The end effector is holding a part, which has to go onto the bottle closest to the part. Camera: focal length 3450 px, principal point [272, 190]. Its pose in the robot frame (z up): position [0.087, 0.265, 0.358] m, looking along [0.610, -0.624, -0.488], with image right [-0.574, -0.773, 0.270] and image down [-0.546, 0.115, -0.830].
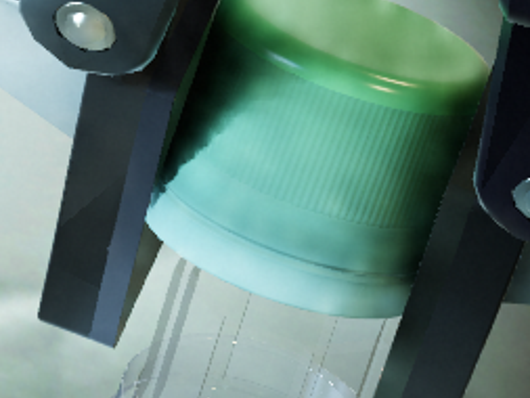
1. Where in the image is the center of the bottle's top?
[293, 285]

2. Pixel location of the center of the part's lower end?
[283, 249]

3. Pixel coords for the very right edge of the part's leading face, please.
[427, 299]

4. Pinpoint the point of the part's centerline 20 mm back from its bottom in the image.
[359, 34]

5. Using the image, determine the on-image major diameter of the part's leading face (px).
303 px

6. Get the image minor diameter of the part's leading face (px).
105 px

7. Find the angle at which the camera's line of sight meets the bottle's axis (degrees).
59°

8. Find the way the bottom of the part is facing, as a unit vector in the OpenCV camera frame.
[-0.31, 0.89, 0.33]

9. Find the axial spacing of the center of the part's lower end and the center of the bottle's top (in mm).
2.6 mm

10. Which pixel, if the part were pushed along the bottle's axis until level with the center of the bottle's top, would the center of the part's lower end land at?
[275, 273]

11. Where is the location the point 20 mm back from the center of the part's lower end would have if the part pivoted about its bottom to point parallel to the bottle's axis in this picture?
[350, 47]

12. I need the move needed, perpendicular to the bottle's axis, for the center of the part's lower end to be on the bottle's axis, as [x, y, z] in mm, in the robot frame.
[-1.9, -0.5, 0.0]

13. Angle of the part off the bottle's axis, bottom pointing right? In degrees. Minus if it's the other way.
-1

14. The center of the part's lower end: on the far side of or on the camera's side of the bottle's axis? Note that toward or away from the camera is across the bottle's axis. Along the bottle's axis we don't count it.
far side

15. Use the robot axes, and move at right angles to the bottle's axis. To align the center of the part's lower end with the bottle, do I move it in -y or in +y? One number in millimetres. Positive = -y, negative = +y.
0.5

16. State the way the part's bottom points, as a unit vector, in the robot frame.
[-0.11, 0.14, -0.99]

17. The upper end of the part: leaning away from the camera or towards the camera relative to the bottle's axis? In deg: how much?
away, 10°

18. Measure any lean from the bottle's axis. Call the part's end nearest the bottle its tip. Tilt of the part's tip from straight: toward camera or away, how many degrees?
Toward, 10°
